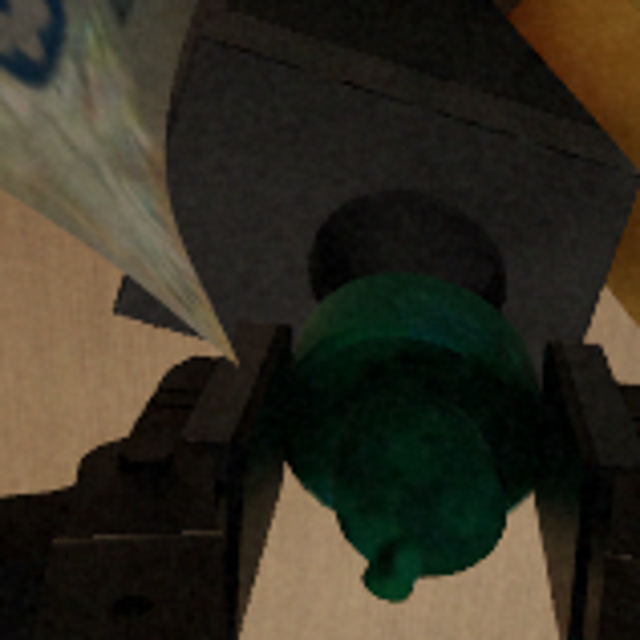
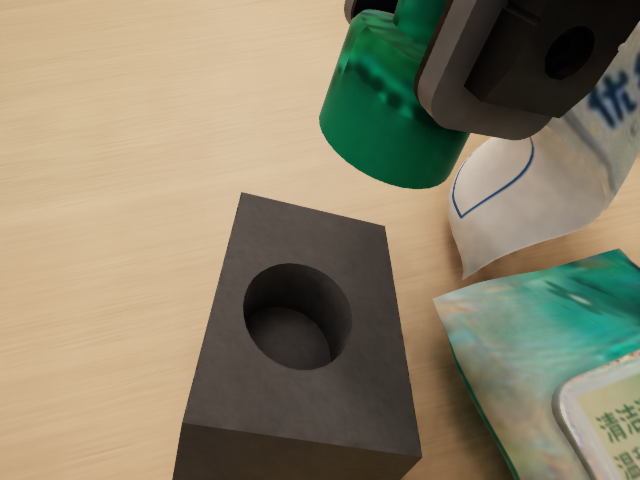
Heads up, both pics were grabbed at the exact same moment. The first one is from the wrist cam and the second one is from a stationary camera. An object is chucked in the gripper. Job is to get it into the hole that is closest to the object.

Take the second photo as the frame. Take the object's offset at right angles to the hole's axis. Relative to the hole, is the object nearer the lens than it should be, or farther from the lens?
Farther
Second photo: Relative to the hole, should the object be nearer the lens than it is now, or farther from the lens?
Nearer
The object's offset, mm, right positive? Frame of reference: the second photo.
3.8 mm
